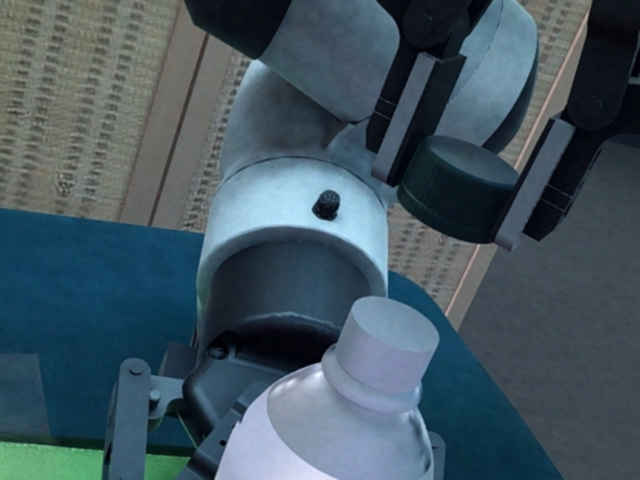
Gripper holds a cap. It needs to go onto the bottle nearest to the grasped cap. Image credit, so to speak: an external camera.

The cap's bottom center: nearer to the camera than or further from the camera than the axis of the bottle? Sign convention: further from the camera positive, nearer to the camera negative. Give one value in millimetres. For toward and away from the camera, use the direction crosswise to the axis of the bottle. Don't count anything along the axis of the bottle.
7
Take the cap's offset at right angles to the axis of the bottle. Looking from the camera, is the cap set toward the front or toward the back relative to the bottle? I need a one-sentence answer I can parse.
It is set toward the back.
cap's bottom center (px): (447, 214)
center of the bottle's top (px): (396, 322)
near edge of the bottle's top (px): (386, 343)
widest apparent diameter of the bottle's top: 93 px
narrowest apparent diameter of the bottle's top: 43 px
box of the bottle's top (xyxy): [352, 296, 439, 351]
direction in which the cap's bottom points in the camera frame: [-0.34, 0.84, 0.42]
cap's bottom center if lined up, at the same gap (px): (441, 221)
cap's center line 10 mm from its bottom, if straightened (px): (461, 183)
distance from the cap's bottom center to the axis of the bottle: 7 mm
